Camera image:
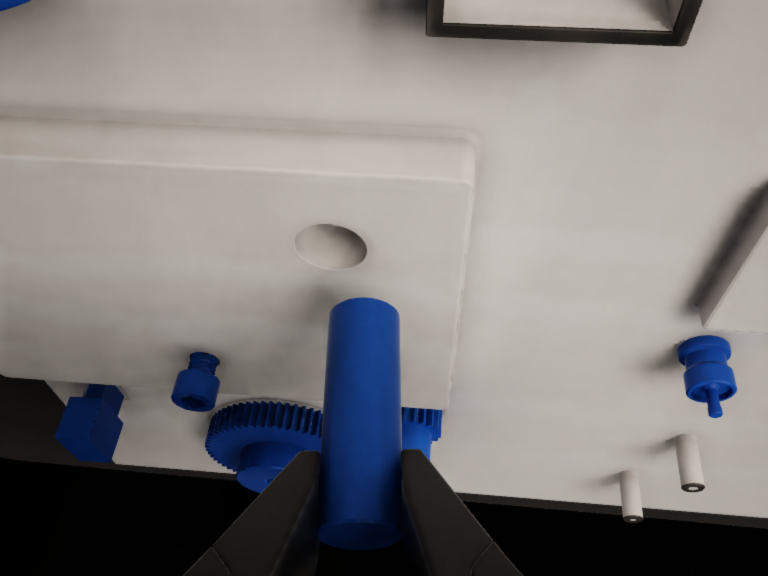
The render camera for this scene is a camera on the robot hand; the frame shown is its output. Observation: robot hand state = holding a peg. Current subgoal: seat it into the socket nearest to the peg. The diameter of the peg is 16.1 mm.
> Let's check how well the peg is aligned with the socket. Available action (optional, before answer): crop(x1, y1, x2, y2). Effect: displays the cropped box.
crop(120, 116, 580, 576)
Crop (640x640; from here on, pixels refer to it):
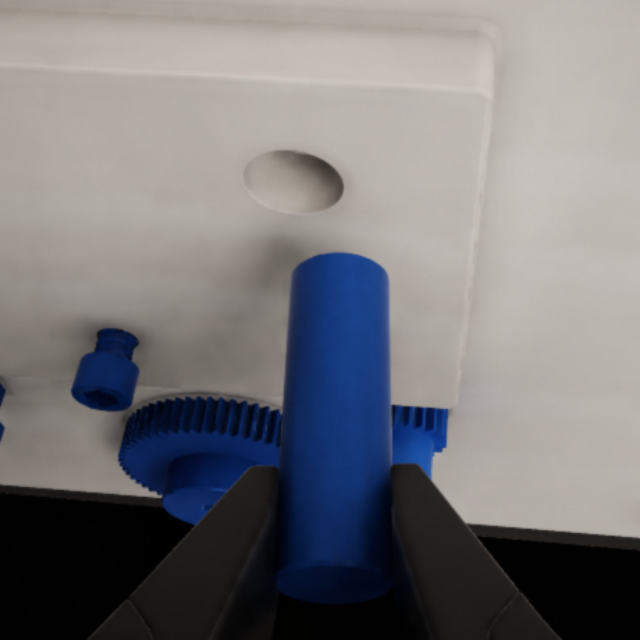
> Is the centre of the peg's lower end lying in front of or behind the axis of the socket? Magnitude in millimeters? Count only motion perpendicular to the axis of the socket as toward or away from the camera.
Behind, 4.1 mm
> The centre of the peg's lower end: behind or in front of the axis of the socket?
Behind
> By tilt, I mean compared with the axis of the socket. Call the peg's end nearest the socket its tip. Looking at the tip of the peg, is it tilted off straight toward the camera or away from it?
Away
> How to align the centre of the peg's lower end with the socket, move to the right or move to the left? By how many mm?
Left, 10.0 mm
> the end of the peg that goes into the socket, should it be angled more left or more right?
right
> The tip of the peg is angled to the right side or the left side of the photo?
It is angled to the left side.
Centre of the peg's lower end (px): [339, 280]
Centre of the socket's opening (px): [292, 183]
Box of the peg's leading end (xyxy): [290, 250, 389, 307]
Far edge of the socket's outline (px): [289, 213]
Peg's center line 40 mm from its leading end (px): [334, 515]
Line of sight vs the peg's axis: 55°
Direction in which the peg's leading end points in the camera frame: [0.00, -0.79, 0.61]
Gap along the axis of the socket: 15.0 mm
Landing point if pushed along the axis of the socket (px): [349, 207]
